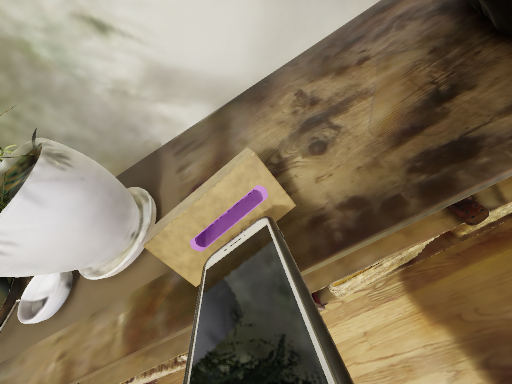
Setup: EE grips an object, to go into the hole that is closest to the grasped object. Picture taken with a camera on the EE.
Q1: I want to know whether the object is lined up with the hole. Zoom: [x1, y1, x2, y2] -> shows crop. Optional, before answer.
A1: [80, 74, 390, 384]
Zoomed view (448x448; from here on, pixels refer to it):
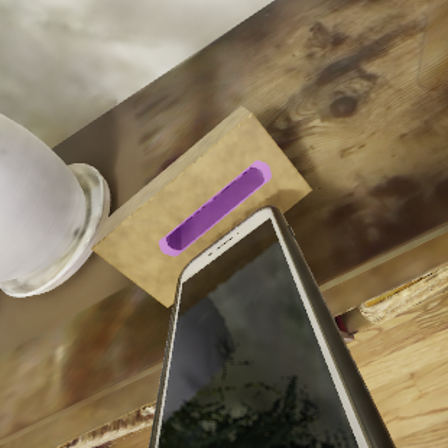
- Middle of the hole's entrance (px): (215, 209)
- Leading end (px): (228, 237)
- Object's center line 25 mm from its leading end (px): (230, 262)
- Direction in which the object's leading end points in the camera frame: [-0.12, -0.30, 0.94]
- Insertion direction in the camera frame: [-0.20, -0.31, 0.93]
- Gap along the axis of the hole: 24 mm
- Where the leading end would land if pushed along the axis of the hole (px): (224, 219)
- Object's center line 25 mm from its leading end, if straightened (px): (234, 262)

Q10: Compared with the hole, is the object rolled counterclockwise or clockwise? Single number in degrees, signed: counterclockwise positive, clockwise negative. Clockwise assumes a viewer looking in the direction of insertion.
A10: -1

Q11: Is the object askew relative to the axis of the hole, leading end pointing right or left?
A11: Right

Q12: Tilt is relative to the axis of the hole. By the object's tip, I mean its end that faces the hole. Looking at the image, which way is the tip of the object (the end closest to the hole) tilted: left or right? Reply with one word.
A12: right

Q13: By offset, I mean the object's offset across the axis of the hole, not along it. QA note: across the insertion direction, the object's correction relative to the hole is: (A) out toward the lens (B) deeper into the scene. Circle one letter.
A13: A

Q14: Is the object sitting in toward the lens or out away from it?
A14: out
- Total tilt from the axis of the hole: 5 degrees
